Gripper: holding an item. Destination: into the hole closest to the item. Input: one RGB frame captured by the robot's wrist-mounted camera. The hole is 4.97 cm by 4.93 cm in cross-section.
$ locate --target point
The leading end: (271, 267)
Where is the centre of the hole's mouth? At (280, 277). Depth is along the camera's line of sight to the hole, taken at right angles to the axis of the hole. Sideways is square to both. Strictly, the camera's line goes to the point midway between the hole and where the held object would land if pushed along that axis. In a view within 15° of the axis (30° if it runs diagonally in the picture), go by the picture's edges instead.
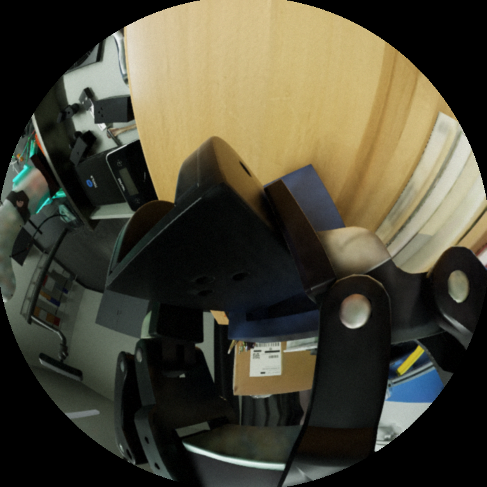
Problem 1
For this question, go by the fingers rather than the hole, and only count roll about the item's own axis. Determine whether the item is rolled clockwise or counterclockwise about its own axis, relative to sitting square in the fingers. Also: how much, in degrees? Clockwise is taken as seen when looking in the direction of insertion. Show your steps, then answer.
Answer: Across its leading end, its midline runs from (241, 282) to (303, 250)
Square in the fingers, that would run from (241, 280) to (304, 251)
So it's rolled about 3° counterclockwise
Answer: Counterclockwise, 3°

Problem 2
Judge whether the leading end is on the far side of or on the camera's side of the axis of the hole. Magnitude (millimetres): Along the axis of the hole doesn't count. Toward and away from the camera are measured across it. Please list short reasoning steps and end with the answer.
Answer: Leading end at (271, 267), hole at (280, 277)
Gap along the axis ≈ 5.6 mm
Pushed straight in, it lands at (275, 271)
Its miss has a component of 8.2 px away from the camera
Scale that way ≈ 1.32 px/mm
Offset = 8.2 / 1.32 = 6.2 mm
Answer: Far side, 6.2 mm

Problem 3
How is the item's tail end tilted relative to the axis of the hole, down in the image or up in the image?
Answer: Down

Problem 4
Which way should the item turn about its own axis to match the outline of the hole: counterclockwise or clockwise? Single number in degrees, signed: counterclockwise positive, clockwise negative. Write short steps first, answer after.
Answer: Across its leading end, its midline runs from (241, 282) to (303, 250)
Matched to the hole, that would run from (240, 275) to (305, 257)
So it's rolled about 11° counterclockwise
Answer: -11

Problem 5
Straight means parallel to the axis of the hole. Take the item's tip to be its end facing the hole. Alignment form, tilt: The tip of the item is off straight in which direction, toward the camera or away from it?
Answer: The tip is off straight by 9° away from the camera.

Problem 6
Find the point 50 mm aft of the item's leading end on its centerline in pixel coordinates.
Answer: (218, 232)

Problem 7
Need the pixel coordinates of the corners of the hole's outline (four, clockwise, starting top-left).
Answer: (246, 255), (310, 232), (327, 306), (246, 321)

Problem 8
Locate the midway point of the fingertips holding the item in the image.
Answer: (225, 229)

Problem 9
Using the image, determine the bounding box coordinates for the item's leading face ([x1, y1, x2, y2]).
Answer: [234, 223, 319, 313]

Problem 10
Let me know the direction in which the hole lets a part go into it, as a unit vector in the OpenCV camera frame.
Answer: [0.56, 0.51, 0.65]

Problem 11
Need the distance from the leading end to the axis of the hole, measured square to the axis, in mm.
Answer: 6.2 mm
